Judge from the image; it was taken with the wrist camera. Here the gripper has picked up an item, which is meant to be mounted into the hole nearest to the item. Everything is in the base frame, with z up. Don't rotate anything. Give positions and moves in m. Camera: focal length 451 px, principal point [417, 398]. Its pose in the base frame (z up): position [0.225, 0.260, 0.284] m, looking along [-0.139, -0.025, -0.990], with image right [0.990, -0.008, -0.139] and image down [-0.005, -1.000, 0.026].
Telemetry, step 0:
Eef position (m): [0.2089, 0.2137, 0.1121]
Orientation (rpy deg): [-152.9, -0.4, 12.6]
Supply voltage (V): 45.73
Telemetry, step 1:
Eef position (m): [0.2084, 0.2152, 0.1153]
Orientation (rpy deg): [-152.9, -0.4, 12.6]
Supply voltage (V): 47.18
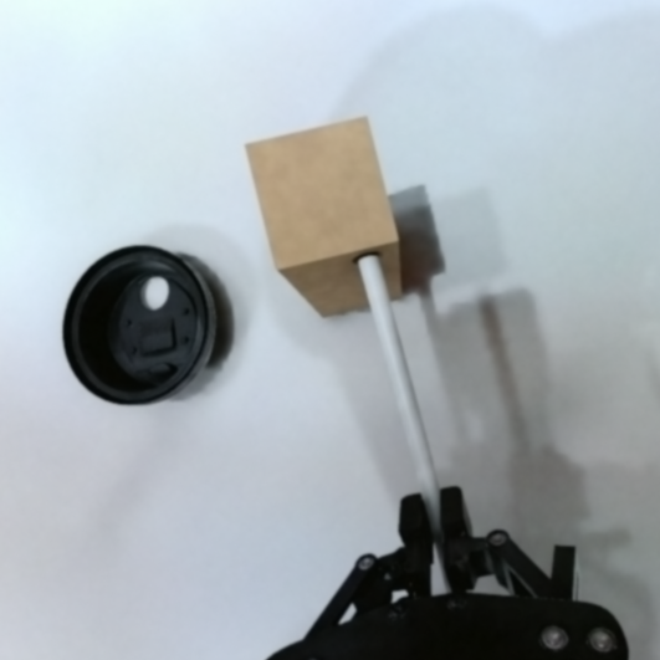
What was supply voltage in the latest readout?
47.18 V
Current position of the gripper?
[0.2084, 0.2152, 0.1153]
